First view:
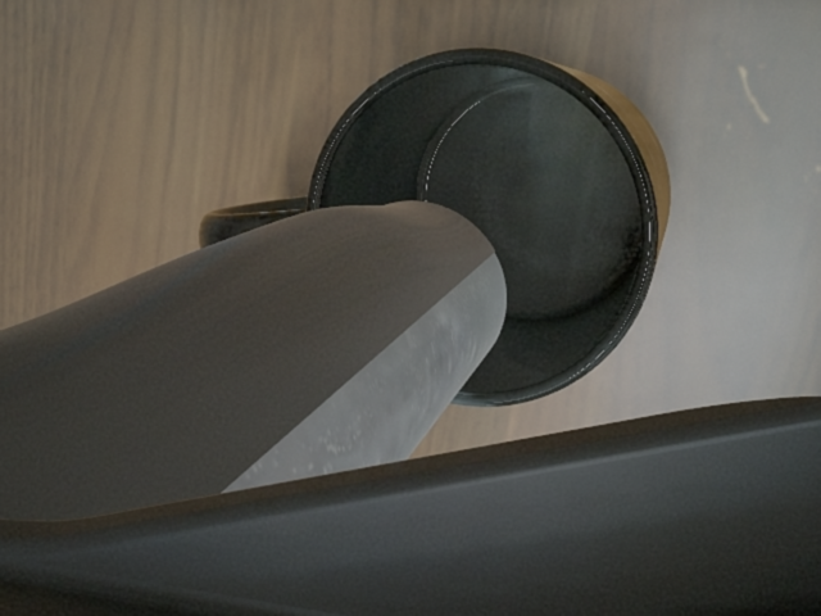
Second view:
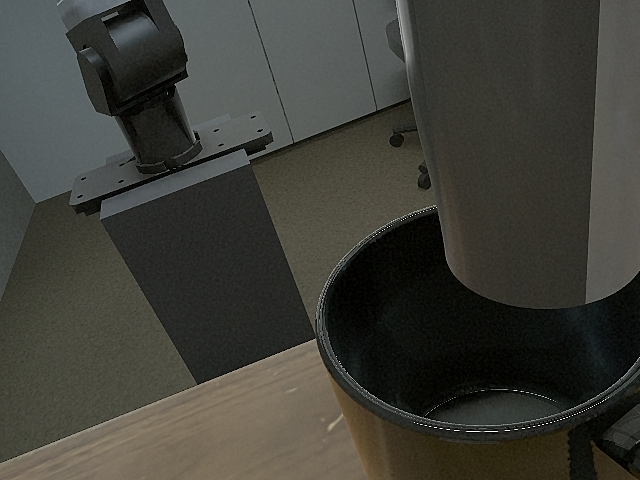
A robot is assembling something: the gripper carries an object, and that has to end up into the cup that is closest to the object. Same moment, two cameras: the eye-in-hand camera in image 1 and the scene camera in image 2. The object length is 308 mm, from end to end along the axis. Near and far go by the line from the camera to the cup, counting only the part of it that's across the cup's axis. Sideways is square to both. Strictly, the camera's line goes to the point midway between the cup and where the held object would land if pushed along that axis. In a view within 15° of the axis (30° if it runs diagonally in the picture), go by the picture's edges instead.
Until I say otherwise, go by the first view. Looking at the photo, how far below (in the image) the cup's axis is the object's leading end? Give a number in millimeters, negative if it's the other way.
5.3

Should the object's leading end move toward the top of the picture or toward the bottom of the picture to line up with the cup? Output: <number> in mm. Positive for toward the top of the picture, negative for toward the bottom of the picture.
5.3

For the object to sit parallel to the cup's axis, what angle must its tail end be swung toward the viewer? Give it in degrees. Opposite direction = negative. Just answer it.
1.0

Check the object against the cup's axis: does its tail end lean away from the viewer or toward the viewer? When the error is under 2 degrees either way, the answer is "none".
none

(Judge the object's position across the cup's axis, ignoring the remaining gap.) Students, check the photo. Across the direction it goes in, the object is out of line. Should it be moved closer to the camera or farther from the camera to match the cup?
Closer

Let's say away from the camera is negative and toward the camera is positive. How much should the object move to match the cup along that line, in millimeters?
+15.7 mm

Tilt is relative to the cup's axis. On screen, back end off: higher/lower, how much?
Lower, 1.6°

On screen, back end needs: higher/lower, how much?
Higher, 1.6°

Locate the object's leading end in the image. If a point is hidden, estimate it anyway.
(416, 292)

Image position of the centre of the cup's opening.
(470, 235)

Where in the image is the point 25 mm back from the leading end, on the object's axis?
(384, 317)

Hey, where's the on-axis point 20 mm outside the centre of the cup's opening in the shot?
(450, 246)

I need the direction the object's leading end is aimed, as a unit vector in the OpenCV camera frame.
[0.29, -0.23, 0.93]

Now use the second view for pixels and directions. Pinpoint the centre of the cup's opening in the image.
(475, 289)

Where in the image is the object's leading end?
(539, 248)

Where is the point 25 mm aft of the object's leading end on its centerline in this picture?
(538, 160)

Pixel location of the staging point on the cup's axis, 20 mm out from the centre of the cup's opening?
(467, 231)

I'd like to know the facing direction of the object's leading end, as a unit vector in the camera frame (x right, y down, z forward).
[0.23, 0.80, 0.56]

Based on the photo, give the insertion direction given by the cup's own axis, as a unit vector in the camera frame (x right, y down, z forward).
[0.26, 0.78, 0.56]

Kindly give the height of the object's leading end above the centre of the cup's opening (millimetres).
13.2

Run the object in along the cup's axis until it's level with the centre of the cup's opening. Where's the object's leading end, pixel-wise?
(541, 287)

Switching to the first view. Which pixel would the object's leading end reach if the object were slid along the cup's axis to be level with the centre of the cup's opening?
(430, 283)
